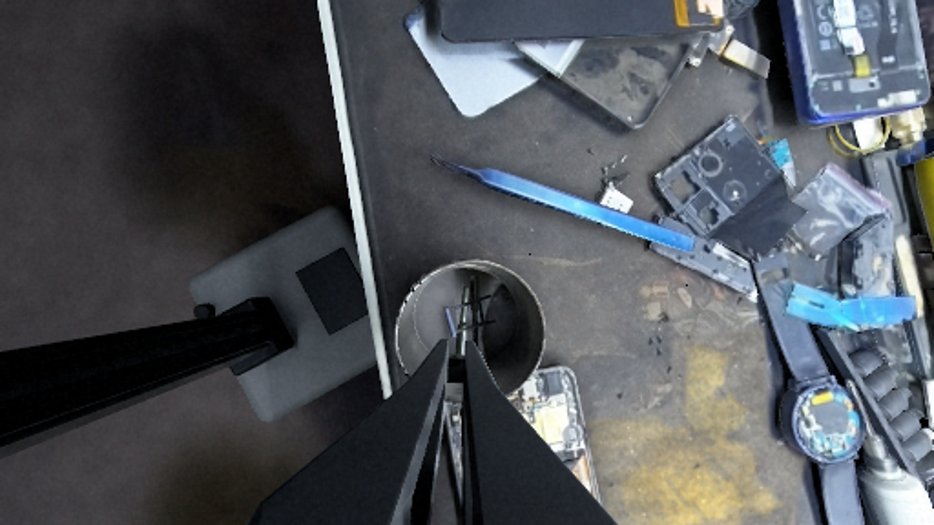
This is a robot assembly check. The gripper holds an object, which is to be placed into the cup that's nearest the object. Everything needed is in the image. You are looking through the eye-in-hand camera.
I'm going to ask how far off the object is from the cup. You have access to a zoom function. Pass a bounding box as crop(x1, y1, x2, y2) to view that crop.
crop(250, 135, 640, 525)
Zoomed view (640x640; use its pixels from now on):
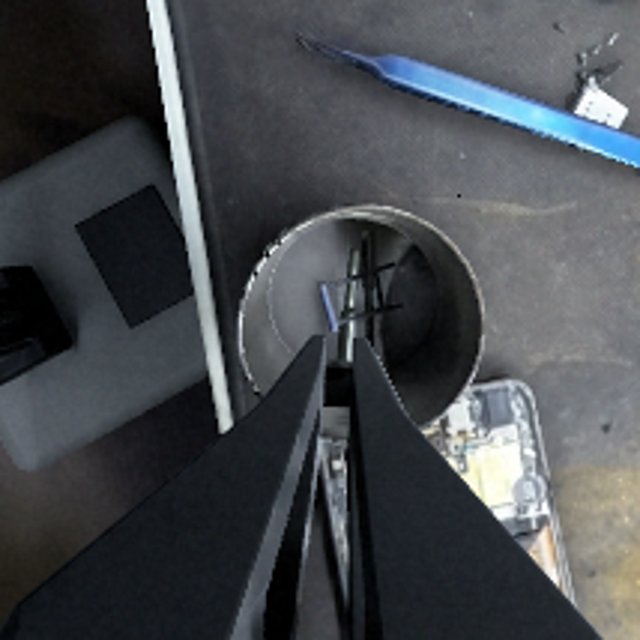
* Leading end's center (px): [337, 379]
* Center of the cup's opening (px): [362, 326]
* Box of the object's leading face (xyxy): [320, 359, 355, 399]
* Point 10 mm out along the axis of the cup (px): [365, 334]
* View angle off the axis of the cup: 10 deg
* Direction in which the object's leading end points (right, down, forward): [-0.05, 0.02, 1.00]
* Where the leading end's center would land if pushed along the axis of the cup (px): [337, 377]
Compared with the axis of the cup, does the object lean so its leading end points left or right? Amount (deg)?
Hard to tell from this view: probably between 18 deg left and 16 deg right. A closer look or another angle would help.
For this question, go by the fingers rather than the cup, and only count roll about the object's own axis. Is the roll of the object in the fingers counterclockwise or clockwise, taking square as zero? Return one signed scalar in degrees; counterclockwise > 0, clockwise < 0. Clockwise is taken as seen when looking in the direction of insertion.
-1
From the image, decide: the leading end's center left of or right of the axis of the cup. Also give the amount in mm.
Left, 5.7 mm
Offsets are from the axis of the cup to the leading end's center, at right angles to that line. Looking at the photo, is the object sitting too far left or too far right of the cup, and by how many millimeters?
Too far left, 5.7 mm
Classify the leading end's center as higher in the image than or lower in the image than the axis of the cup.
Lower
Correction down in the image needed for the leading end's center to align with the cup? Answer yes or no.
No
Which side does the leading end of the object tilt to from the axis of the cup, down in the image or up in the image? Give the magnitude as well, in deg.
Can't tell exactly from this view: probably between 20 deg up and 14 deg down. I'd look again from closer, or from another side.
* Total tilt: 2 deg
